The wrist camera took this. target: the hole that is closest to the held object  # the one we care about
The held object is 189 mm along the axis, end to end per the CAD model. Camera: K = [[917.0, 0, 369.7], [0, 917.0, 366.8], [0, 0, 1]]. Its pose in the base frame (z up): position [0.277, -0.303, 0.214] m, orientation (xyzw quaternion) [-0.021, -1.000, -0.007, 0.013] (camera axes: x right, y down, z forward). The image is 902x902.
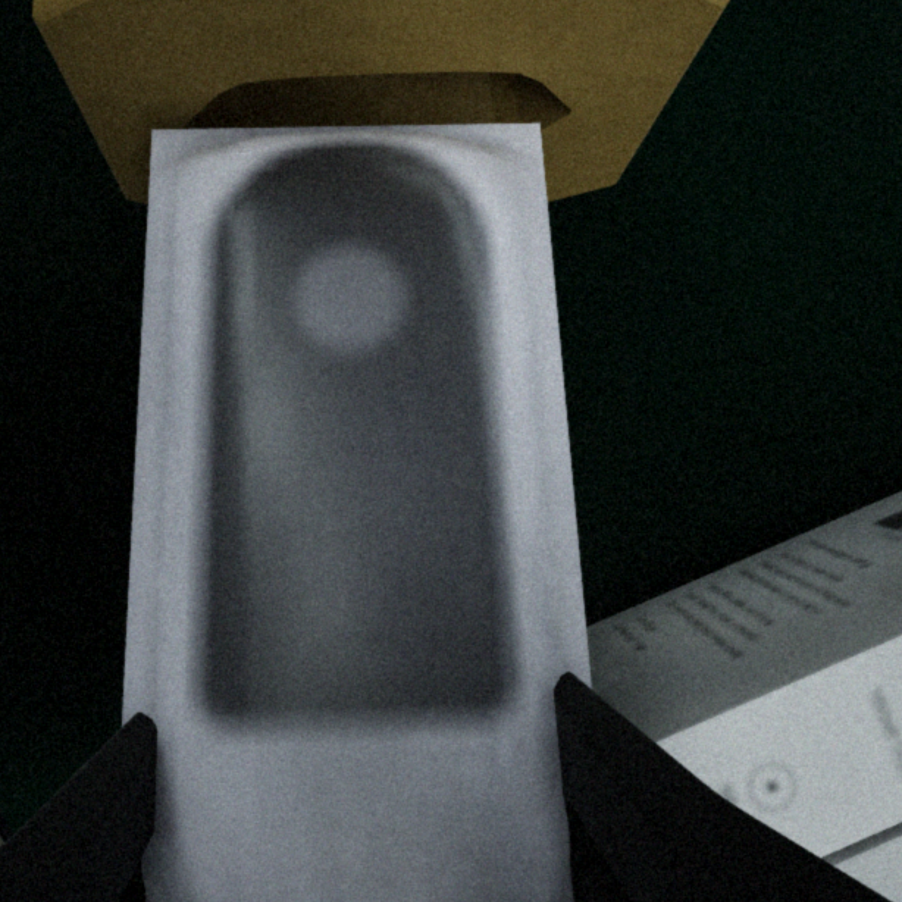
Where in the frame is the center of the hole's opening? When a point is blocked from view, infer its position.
x=379, y=119
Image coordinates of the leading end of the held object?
x=346, y=127
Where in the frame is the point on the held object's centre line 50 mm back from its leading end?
x=354, y=483
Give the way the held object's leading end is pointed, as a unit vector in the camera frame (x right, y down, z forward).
[-0.03, -0.96, 0.29]
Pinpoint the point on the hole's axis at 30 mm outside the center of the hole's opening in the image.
x=390, y=314
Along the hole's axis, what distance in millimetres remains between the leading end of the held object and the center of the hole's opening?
4 mm
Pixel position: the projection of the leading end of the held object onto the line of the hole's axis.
x=380, y=143
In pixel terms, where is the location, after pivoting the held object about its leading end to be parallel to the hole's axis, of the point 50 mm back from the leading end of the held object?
x=363, y=484
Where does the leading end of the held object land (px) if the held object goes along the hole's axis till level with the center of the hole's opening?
x=345, y=103
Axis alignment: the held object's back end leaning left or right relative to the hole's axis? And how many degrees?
left, 1.2°
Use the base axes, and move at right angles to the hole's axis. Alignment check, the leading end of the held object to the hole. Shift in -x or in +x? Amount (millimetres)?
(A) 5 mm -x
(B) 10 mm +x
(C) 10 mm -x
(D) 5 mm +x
A
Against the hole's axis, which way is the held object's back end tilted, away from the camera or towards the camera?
towards
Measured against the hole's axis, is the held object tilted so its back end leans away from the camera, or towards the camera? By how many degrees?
towards, 1.7°
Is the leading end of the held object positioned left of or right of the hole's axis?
left
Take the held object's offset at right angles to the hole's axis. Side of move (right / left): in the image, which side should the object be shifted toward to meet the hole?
Right
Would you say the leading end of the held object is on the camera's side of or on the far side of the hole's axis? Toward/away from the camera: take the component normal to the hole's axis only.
camera's side
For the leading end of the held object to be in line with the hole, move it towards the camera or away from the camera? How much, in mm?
away, 5 mm
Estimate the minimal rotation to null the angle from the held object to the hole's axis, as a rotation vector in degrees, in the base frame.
[-2, 0, 1]
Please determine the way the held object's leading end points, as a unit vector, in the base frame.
[-0.02, -0.95, -0.31]
